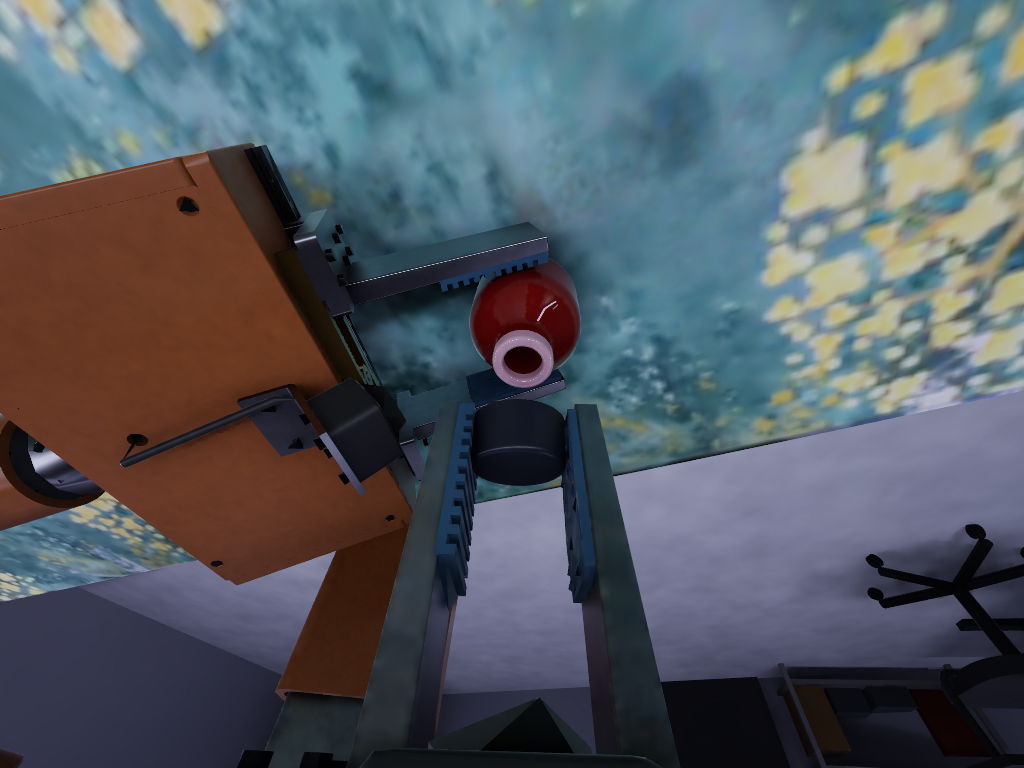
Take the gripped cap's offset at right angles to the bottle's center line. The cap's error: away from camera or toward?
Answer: Toward the camera.
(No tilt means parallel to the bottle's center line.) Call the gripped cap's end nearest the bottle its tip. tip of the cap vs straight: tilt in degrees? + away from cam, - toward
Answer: -17°
